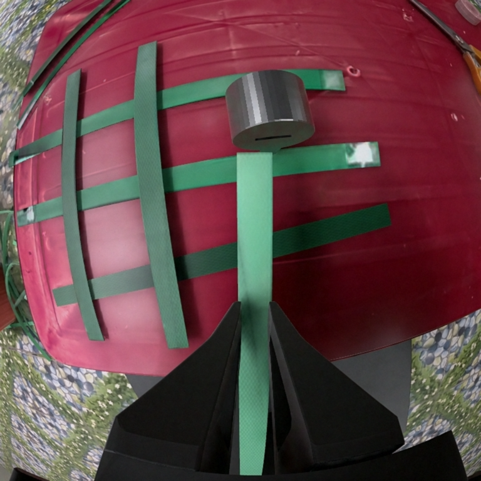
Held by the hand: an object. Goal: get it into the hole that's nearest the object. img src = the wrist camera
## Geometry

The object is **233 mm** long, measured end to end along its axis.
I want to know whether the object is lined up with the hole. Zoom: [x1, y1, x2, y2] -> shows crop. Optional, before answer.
[160, 70, 330, 240]
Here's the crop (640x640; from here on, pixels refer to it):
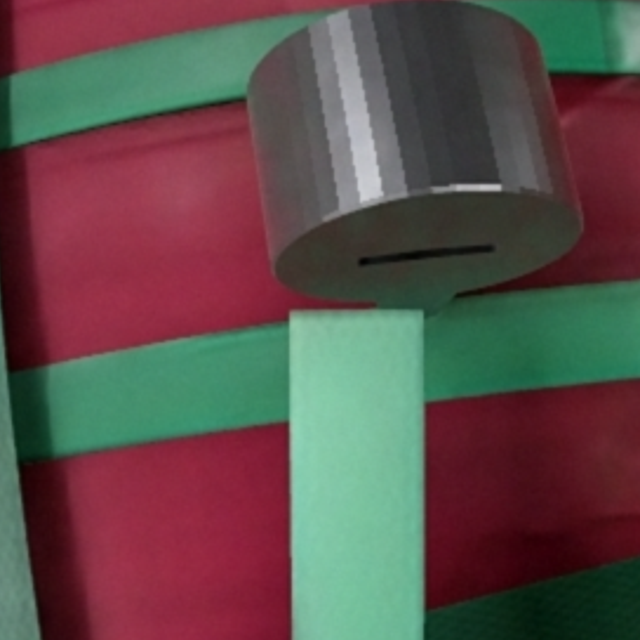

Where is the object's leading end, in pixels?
(356, 310)

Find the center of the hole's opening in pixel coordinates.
(428, 253)

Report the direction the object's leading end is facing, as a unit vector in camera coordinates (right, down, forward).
[-0.01, -1.00, -0.06]

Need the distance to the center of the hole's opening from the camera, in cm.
12.2 cm

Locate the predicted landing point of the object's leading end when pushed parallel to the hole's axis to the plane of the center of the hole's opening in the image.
(345, 242)

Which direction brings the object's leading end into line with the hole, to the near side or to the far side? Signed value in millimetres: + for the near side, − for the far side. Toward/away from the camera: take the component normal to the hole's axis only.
-8.8

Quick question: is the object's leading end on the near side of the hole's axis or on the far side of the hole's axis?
near side

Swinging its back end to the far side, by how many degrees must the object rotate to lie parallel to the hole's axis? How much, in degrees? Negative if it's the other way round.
1

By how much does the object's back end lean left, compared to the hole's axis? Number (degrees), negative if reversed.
7

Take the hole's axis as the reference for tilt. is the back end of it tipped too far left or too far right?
left

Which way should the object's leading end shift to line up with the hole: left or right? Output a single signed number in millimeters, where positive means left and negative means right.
-10.1

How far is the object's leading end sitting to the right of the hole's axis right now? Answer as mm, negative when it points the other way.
-10.1
